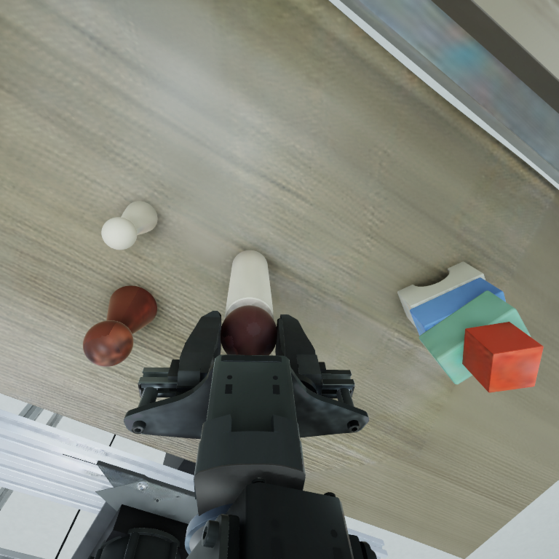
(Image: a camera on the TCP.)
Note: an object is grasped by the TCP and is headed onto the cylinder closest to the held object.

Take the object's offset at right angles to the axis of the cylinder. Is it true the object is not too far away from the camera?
No

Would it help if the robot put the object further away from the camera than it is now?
No
